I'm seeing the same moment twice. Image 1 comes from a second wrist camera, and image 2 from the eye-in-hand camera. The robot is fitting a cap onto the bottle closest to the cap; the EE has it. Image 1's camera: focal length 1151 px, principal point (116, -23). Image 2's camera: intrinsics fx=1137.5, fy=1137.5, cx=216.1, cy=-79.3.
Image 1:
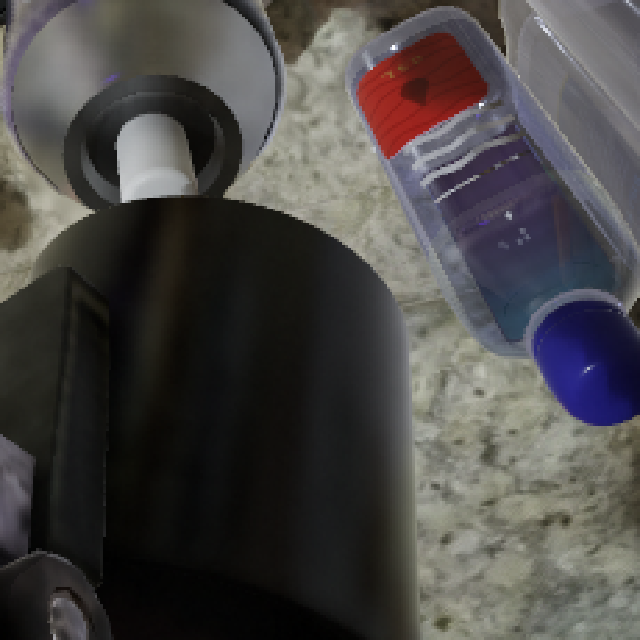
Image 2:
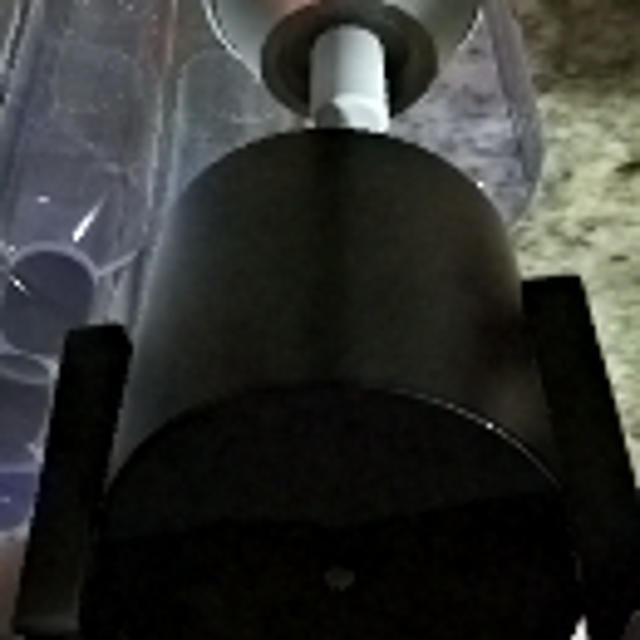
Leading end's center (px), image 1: (210, 337)

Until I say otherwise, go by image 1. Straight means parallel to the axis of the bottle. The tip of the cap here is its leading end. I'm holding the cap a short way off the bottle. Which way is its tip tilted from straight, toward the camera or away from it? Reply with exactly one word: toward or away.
toward
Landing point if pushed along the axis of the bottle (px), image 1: (186, 211)
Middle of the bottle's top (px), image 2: (350, 125)
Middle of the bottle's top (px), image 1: (160, 203)
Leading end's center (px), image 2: (332, 284)
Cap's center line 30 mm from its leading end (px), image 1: (181, 551)
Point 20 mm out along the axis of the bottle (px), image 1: (174, 289)
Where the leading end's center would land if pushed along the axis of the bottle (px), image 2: (328, 137)
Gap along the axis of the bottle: 27.8 mm
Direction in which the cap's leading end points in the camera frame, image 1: [0.17, -0.54, 0.82]

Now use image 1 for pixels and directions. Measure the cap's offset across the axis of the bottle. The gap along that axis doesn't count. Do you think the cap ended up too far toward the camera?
No

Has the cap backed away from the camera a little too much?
Yes

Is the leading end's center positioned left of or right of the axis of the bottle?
Right

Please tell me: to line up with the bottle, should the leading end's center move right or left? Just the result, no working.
Left
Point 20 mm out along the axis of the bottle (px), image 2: (356, 227)
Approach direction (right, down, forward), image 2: [0.06, -0.60, 0.80]

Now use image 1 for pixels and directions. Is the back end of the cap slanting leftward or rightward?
It slants leftward.

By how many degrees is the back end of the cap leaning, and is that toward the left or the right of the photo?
15°, toward the left.
